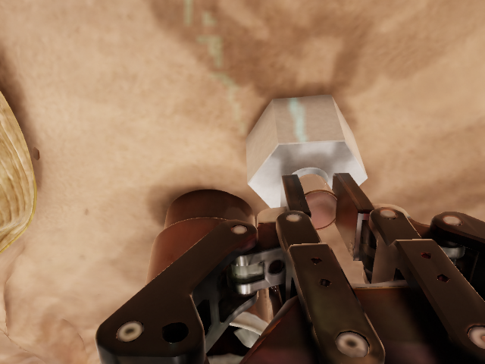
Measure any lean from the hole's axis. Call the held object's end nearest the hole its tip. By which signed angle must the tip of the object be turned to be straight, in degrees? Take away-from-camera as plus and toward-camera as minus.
-22°
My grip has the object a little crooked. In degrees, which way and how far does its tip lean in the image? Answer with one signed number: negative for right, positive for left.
6°
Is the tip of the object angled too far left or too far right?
Too far left
